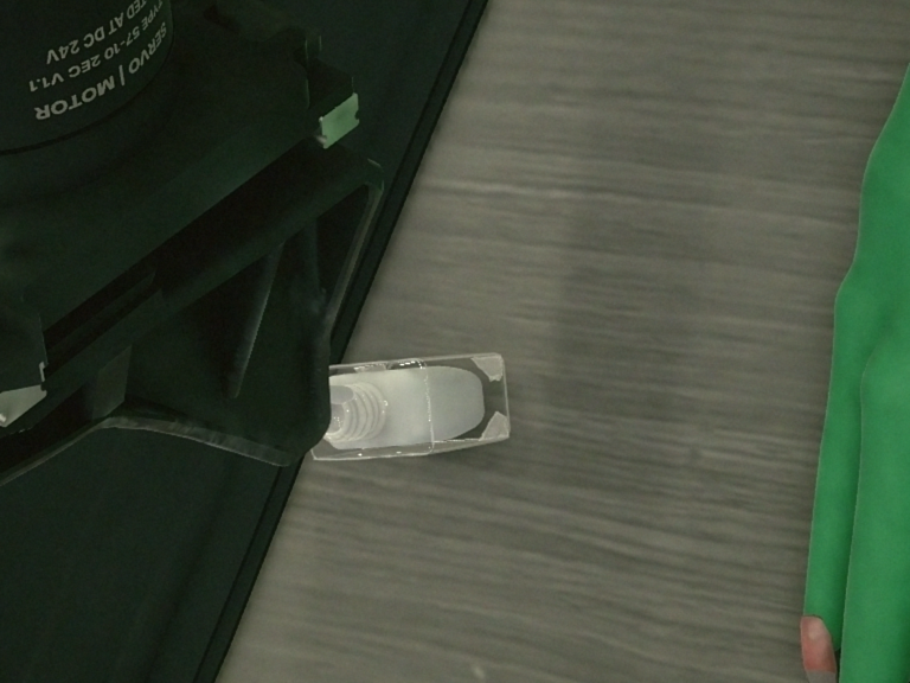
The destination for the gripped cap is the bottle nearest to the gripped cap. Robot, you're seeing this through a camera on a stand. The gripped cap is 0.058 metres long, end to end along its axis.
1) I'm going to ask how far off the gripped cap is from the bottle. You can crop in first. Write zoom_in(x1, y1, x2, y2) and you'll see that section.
zoom_in(290, 310, 410, 430)
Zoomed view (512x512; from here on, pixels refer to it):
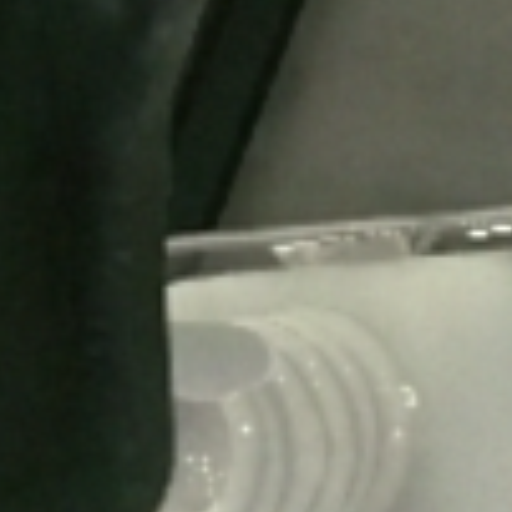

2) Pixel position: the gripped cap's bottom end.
x=258, y=364

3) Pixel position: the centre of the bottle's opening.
x=167, y=447

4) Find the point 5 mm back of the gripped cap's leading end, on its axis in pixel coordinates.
x=198, y=360

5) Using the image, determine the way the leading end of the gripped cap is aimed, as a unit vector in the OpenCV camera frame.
[0.54, 0.05, 0.84]

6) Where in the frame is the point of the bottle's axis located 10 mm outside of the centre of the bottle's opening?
x=41, y=463

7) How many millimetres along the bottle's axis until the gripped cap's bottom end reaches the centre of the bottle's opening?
0.6 mm

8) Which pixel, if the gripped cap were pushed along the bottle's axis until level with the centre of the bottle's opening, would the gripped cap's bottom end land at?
x=265, y=363

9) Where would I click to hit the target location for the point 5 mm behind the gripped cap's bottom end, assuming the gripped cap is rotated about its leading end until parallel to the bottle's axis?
x=196, y=371

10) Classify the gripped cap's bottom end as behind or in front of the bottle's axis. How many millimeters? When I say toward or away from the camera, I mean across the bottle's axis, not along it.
in front, 6.4 mm

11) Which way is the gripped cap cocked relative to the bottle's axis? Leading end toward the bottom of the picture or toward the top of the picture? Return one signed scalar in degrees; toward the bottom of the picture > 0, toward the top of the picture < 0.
6
